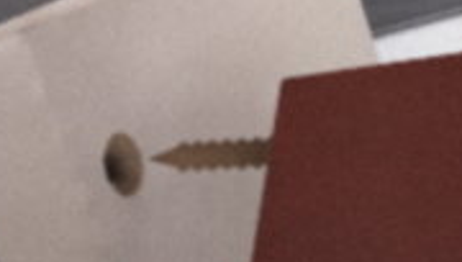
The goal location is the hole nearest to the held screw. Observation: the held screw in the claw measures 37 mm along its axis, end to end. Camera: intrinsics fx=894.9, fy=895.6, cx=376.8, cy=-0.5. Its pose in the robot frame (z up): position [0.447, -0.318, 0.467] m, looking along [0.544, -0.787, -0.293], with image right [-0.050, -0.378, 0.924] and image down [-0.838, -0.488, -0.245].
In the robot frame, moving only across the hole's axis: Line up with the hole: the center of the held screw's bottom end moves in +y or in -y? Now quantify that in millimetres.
-y, 3 mm
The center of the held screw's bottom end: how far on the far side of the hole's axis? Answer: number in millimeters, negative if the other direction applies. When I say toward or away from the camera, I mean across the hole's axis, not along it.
-4
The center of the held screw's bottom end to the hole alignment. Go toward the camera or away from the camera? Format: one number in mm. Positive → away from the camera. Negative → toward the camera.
4
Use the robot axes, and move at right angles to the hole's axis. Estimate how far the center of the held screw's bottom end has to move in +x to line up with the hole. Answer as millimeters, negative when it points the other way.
2
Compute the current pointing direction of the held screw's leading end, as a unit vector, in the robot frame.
[0.13, 0.06, -0.99]
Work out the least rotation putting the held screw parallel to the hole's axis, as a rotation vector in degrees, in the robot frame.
[-3, 8, 0]
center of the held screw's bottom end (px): (147, 159)
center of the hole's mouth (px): (124, 164)
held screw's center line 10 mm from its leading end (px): (226, 154)
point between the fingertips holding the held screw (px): (421, 113)
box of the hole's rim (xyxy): [107, 137, 140, 192]
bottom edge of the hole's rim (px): (129, 192)
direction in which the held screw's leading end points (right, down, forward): [-0.94, 0.10, 0.32]
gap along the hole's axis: 6 mm
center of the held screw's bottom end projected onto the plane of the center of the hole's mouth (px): (104, 168)
